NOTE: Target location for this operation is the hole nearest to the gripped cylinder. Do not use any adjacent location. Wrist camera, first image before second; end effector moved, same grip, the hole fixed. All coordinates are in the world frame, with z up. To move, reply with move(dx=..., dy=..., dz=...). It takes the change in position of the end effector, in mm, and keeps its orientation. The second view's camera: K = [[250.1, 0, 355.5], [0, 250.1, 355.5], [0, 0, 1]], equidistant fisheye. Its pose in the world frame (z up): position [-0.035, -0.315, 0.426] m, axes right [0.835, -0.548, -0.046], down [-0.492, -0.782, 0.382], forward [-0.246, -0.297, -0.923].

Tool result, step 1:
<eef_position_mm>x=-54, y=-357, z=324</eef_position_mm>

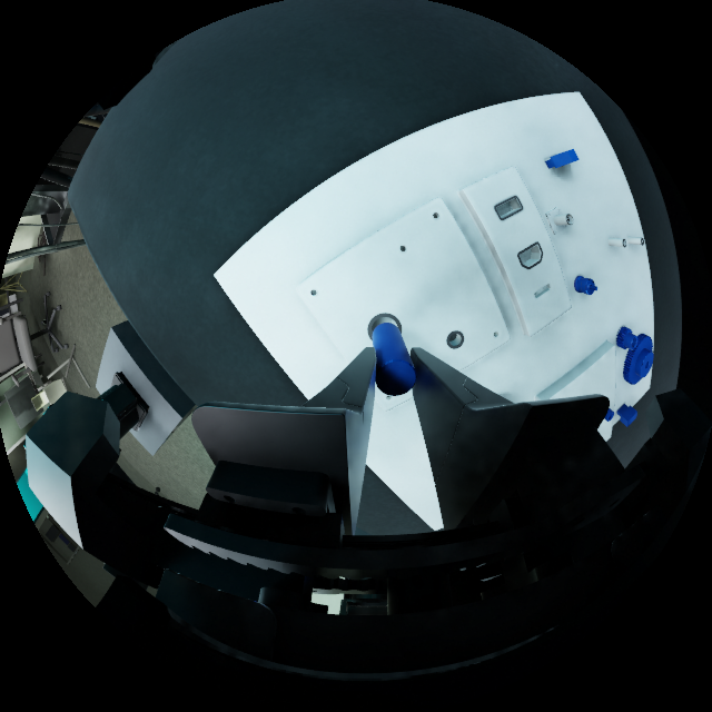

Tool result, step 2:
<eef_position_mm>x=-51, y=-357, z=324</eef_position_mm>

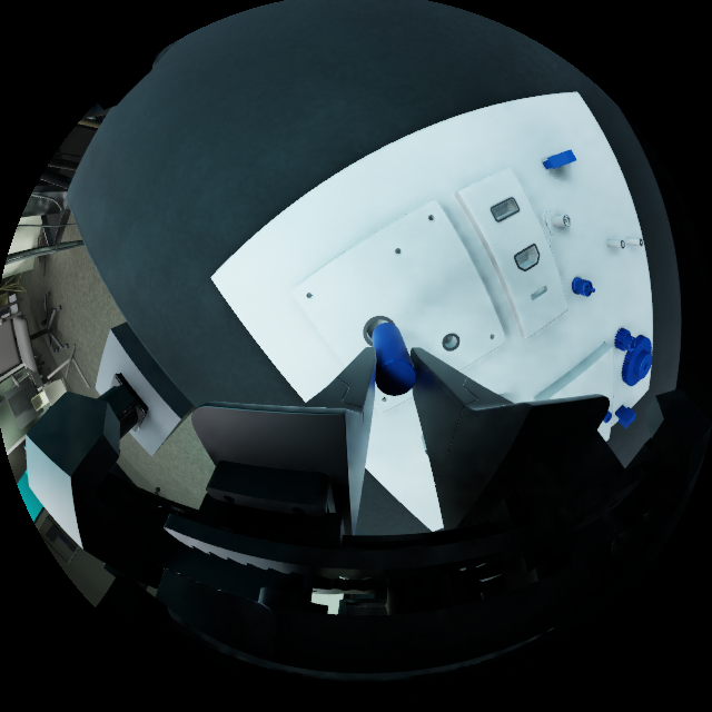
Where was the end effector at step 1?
x=-54, y=-357, z=324
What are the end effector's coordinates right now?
x=-51, y=-357, z=324
